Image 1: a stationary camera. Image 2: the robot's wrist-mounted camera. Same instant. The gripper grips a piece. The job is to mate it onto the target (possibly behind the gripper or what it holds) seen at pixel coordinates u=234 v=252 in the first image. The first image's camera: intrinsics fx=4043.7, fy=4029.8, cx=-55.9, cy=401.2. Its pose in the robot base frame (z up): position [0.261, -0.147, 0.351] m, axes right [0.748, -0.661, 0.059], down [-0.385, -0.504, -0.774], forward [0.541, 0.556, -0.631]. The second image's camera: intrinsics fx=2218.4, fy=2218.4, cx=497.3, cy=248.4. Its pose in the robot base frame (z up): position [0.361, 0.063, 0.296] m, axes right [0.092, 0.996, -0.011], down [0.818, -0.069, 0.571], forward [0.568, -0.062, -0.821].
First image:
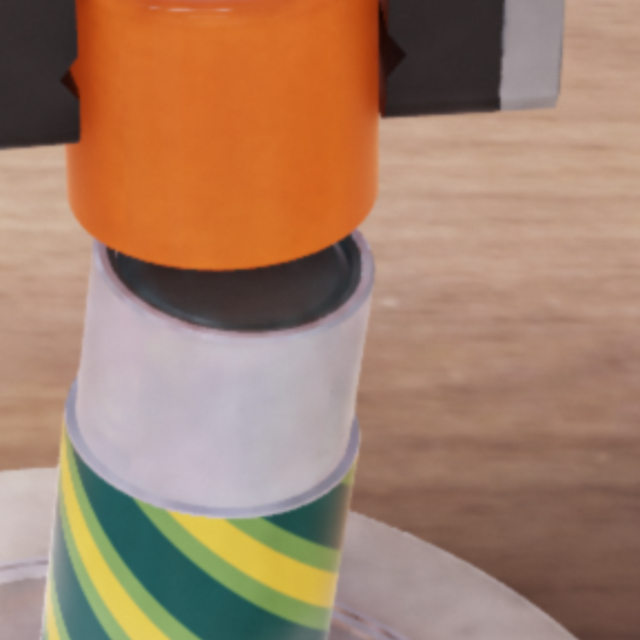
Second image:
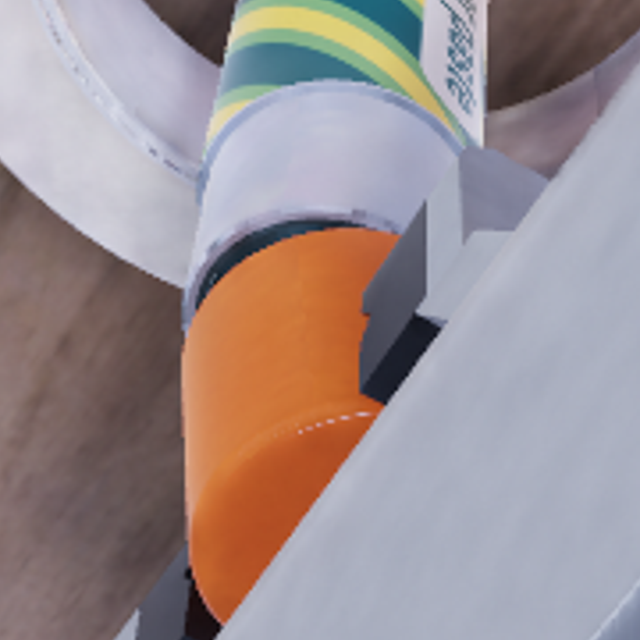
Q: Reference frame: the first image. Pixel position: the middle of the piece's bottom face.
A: (222, 188)

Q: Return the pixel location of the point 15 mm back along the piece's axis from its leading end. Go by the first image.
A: (218, 34)

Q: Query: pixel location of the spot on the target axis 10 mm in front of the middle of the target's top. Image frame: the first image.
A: (247, 158)

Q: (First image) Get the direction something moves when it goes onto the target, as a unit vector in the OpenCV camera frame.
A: [-0.06, 0.77, 0.63]

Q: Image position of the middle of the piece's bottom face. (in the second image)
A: (342, 362)

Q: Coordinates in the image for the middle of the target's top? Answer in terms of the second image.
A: (323, 325)

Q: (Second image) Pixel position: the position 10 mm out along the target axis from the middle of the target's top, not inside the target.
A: (314, 398)

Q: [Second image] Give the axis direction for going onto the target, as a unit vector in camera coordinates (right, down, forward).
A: [0.01, -0.57, 0.82]

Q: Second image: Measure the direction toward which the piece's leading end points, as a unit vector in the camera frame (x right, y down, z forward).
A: [-0.13, -0.53, 0.84]

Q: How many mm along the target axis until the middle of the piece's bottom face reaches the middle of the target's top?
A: 6 mm

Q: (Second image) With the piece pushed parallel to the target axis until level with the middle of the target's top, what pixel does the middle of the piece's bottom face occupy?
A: (347, 321)

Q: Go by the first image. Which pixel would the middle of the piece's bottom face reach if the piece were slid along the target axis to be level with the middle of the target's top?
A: (215, 242)

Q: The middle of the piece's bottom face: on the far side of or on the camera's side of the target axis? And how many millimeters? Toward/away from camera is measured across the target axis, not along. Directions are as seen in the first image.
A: Far side, 1 mm

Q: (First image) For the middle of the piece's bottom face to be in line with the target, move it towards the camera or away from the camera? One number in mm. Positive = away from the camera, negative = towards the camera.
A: -1

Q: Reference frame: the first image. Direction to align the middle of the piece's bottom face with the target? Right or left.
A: Right

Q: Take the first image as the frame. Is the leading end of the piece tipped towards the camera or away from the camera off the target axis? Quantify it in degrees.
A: Towards, 4°

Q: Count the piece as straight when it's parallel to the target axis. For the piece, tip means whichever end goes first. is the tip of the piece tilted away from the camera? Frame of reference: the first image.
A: no
